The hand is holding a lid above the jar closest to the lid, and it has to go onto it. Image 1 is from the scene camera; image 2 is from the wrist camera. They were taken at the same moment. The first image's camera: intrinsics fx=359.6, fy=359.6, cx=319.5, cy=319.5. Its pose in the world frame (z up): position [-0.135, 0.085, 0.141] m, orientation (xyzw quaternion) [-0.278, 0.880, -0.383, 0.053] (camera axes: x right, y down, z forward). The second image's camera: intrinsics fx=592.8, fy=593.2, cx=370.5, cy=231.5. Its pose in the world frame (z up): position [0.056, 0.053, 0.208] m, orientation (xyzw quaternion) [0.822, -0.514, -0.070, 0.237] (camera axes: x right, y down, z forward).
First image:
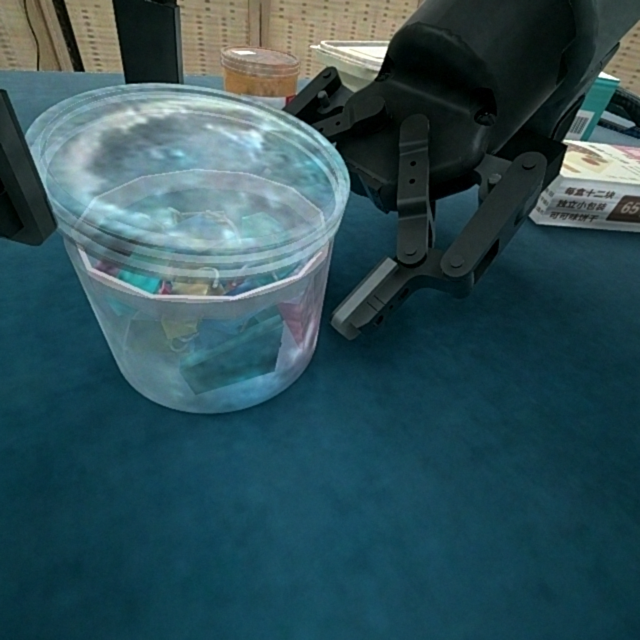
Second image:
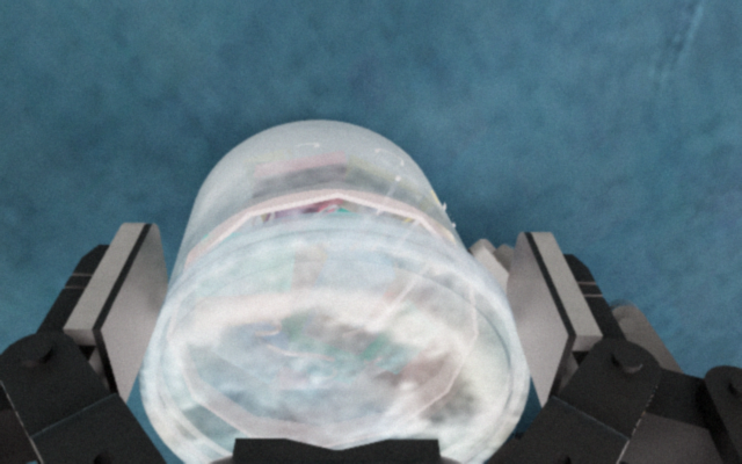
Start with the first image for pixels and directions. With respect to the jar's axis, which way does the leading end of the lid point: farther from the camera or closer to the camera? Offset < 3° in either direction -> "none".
Farther

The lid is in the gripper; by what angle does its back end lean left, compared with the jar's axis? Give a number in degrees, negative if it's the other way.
-4

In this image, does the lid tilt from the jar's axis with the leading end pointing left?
Yes

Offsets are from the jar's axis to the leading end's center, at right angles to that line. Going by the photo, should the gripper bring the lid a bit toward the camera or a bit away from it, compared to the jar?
A bit toward the camera, 1.9 mm.

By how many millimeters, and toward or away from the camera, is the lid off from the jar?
1.9 mm away from the camera.

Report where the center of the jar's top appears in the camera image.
(210, 220)

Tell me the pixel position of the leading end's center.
(206, 182)

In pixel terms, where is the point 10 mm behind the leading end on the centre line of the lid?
(205, 155)

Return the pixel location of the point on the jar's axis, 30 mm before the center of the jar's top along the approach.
(202, 138)

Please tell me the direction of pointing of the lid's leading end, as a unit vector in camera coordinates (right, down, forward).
[-0.22, 0.61, 0.76]

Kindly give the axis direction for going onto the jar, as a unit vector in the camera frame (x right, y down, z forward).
[-0.12, 0.70, 0.70]

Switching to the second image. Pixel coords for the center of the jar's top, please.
(328, 336)

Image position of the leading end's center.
(337, 366)

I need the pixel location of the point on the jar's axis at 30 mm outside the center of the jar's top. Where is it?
(335, 408)

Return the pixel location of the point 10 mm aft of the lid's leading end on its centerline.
(337, 394)

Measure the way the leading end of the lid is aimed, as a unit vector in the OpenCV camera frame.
[-0.03, -0.56, 0.83]

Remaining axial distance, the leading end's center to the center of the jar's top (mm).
14.4 mm

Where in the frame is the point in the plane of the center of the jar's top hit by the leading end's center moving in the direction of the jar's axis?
(334, 334)

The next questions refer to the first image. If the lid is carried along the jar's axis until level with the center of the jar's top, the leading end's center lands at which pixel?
(210, 218)
